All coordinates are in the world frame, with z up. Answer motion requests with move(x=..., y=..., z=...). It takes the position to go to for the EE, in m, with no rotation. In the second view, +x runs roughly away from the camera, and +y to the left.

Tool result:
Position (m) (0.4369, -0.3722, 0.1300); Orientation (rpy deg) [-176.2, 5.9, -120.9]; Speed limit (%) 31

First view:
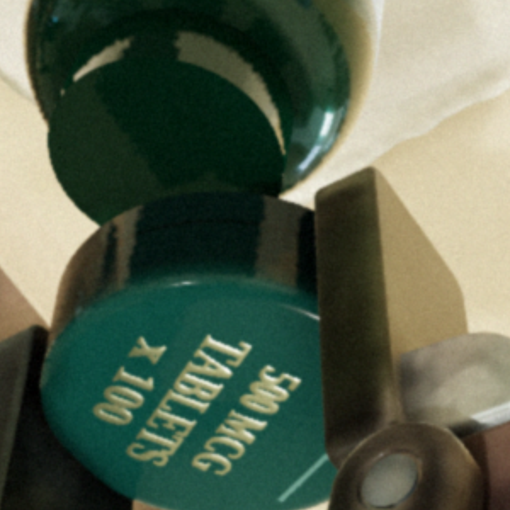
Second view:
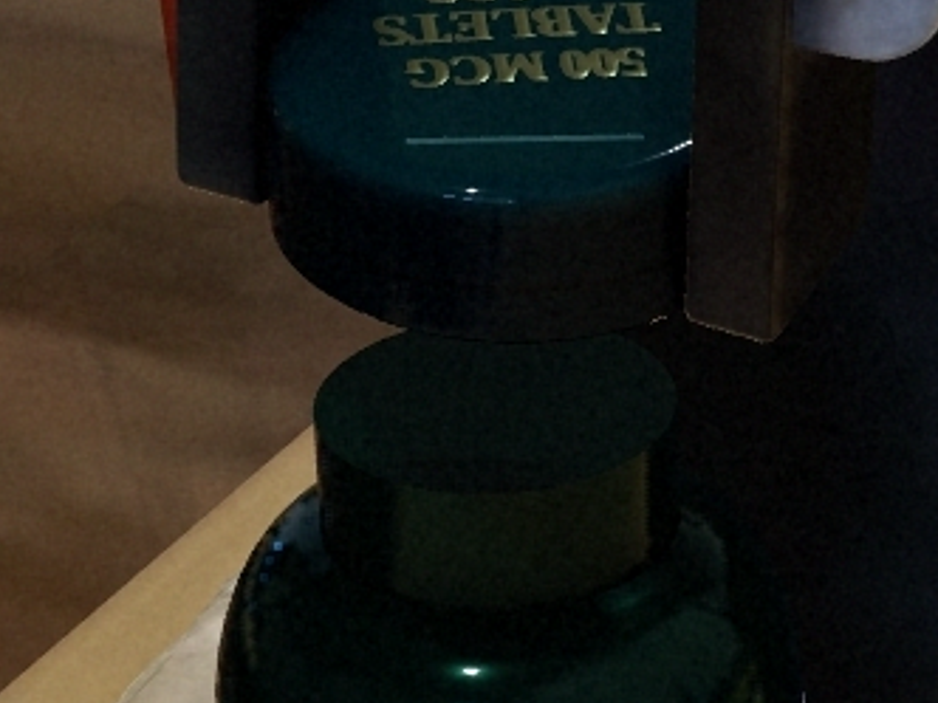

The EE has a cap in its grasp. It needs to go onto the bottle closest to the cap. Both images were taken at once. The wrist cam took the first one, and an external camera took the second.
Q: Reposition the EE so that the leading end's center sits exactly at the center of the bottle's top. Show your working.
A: Now at (0.4369, -0.3722, 0.1300)
Move by (0.0124, 0.0017, -0.0242)
x: 0.4369 + 0.0124 = 0.4493
y: -0.3722 + 0.0017 = -0.3705
z: 0.1300 - 0.0242 = 0.1058
Answer: move(x=0.4493, y=-0.3705, z=0.1058)
